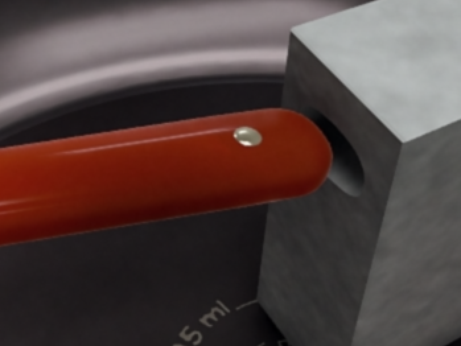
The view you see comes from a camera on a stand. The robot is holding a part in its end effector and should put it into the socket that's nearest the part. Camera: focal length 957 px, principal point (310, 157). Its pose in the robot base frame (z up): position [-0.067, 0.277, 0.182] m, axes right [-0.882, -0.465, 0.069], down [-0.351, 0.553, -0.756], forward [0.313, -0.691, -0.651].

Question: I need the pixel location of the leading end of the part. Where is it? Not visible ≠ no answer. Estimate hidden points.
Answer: (324, 144)
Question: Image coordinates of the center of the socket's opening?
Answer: (330, 150)
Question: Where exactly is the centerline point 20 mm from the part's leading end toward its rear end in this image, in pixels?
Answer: (219, 163)
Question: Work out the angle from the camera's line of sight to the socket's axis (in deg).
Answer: 61 deg
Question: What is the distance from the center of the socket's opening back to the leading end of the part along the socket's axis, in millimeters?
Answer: 2.6 mm
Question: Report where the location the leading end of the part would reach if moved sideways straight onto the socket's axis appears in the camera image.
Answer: (317, 155)
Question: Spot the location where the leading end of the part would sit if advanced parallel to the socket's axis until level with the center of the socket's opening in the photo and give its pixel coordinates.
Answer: (336, 139)
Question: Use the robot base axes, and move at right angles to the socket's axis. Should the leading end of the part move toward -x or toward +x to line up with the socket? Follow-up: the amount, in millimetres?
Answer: +x, 1.4 mm
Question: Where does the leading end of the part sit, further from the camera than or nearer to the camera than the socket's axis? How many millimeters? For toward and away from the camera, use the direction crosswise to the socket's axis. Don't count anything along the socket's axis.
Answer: nearer, 3.6 mm
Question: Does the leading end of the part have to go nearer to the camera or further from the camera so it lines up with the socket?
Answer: further
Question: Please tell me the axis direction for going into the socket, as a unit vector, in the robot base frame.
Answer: [-0.46, -0.89, 0.00]
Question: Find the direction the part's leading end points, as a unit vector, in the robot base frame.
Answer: [-0.55, -0.83, -0.14]
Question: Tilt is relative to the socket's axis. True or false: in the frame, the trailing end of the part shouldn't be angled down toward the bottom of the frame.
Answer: False
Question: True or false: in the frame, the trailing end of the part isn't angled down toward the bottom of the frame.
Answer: True
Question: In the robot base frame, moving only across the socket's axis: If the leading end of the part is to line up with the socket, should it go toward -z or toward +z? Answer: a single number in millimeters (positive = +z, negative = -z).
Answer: -3.5
